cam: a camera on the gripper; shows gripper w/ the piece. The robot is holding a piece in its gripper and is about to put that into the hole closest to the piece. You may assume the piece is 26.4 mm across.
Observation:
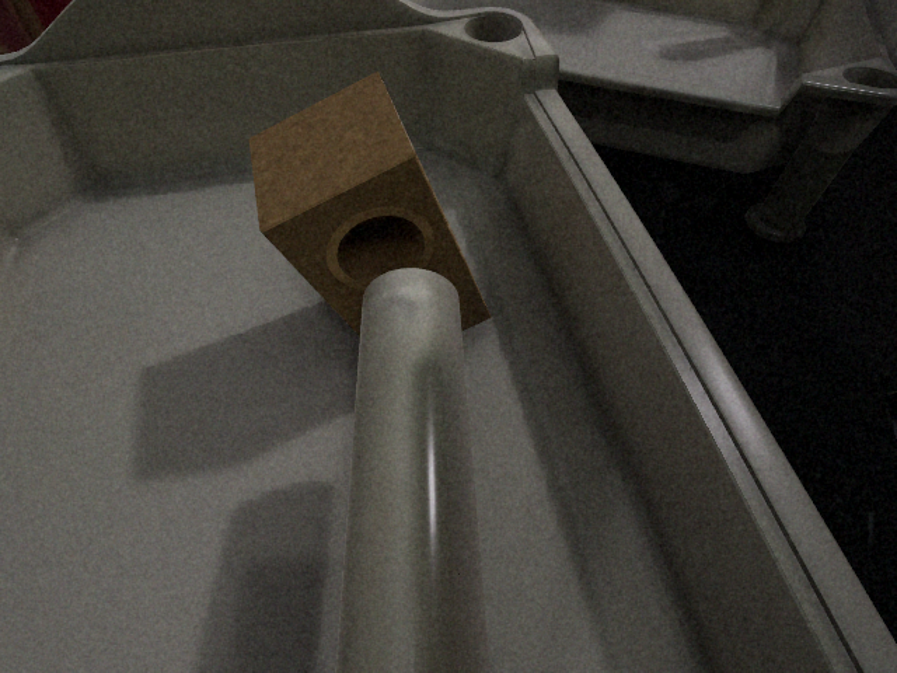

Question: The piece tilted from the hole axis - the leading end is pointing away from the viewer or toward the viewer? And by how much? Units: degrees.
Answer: 4° away
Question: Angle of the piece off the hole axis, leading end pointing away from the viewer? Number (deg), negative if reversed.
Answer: +4
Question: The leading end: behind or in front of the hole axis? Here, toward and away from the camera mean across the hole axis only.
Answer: In front
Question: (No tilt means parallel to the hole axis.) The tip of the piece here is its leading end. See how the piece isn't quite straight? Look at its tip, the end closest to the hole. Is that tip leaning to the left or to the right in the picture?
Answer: Right
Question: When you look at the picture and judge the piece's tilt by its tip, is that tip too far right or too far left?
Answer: The tip is too far right.
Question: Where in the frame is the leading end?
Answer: [411, 301]
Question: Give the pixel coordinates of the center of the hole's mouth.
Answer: [381, 251]
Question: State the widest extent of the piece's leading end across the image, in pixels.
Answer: 96
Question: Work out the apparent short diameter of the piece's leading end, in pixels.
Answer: 65
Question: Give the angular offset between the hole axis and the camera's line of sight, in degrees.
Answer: 44
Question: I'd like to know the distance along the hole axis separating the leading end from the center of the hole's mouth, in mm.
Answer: 23.6
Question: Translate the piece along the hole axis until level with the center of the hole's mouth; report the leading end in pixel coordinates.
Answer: [392, 244]
